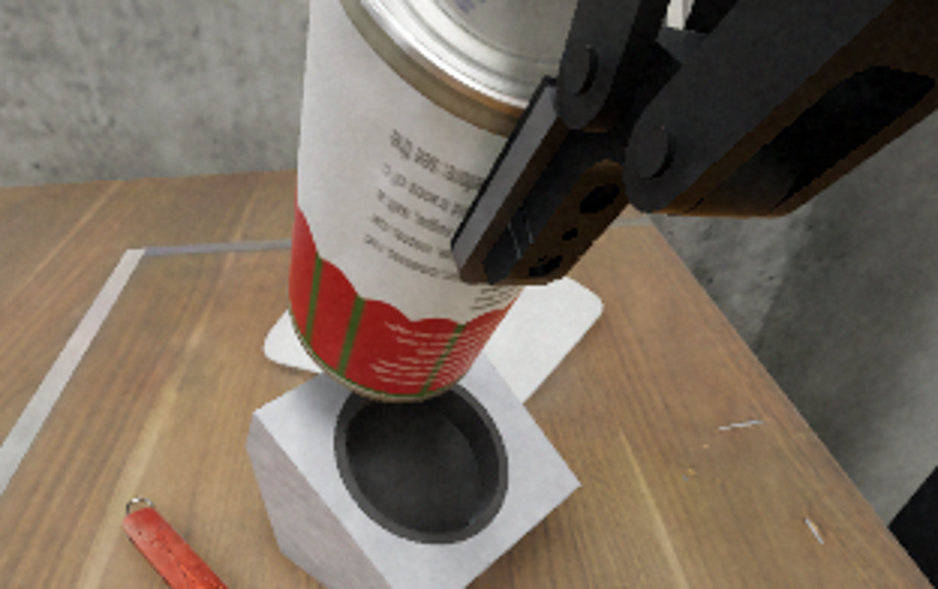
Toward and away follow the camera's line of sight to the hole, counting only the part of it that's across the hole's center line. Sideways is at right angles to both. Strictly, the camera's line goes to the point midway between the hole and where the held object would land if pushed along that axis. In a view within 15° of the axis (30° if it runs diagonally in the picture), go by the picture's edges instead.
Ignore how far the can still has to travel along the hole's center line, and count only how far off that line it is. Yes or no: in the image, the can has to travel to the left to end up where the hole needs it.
No

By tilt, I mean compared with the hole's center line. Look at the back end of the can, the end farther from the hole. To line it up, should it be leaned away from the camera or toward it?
Away

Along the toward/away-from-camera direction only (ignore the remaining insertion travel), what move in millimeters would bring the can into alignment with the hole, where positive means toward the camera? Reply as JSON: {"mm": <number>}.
{"mm": 7.0}

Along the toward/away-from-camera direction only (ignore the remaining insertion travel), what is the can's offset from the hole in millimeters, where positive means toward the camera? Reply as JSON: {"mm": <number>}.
{"mm": -7.0}

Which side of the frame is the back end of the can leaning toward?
Left

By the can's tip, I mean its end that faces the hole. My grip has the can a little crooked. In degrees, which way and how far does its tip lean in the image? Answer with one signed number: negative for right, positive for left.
-4°

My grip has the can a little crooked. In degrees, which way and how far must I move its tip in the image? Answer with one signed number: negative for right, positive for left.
4°
